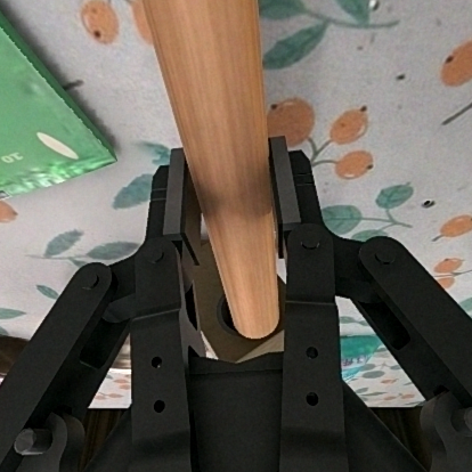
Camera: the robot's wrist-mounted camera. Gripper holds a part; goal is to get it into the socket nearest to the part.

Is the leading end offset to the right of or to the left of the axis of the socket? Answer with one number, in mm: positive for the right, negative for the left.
5.1
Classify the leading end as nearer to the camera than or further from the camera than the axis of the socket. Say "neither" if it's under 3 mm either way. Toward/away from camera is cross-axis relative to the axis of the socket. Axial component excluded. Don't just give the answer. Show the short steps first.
Leading end at (255, 316), socket at (245, 308)
Gap along the axis ≈ 2.8 mm
Pushed straight in, it lands at (256, 319)
Its miss has a component of 12.2 px nearer to the camera
Scale that way ≈ 1.58 px/mm
Offset = 12.2 / 1.58 = 7.7 mm
So: Nearer
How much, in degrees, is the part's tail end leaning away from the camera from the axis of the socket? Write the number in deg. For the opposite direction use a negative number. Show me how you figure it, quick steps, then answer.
Leading end at (255, 316)
50 mm back along its center line: (246, 266)
If it were straight, that would be at (247, 269)
The difference has a component of 2.4 px further from the camera
At about 1.8 px/mm, that's 2.4 / 1.8 = 1.3 mm
Its tail end leans asin(1.3 / 50) = 1° that way, so its leading end points nearer to the camera
So: 1
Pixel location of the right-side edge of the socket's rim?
(269, 303)
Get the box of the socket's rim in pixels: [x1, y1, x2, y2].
[221, 287, 269, 332]
